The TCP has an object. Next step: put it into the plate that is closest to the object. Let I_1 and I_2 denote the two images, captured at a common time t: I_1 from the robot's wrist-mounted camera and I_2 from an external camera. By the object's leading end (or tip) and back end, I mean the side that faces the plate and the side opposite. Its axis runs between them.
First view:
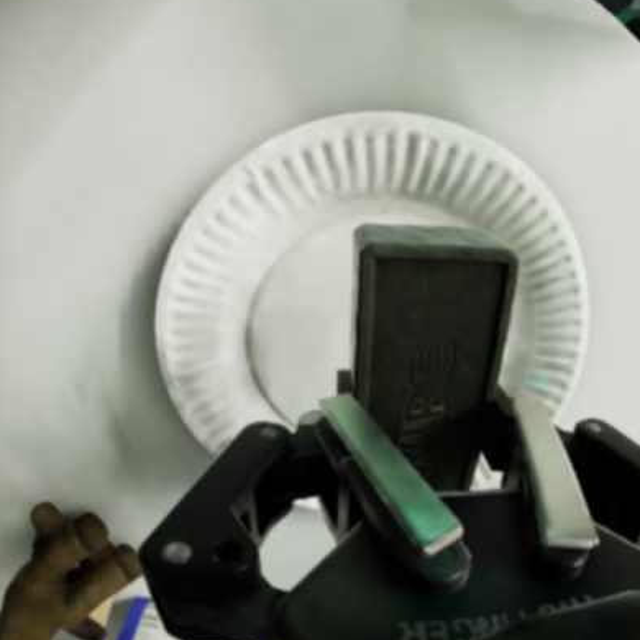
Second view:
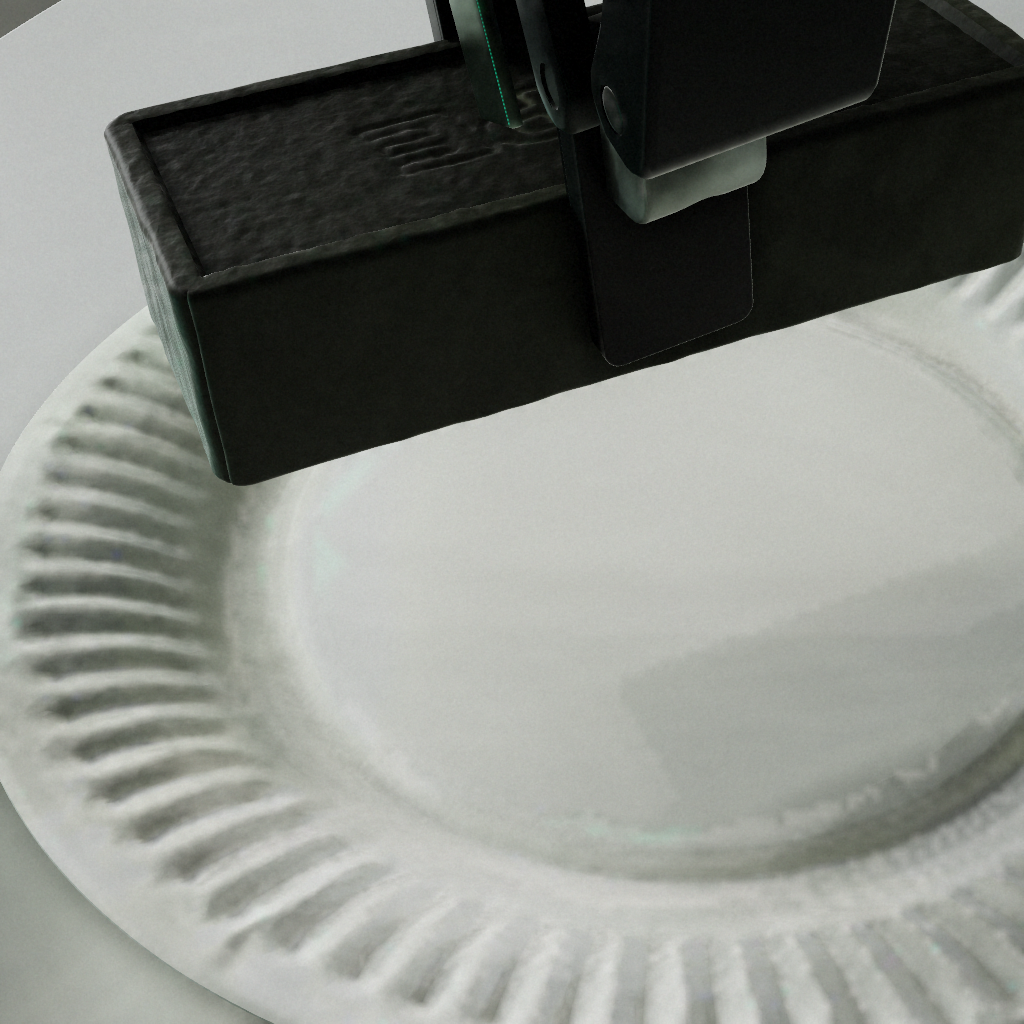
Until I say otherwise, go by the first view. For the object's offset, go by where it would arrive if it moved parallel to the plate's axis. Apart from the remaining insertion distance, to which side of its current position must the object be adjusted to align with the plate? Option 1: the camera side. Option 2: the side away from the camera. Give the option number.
2
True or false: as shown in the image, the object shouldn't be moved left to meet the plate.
False
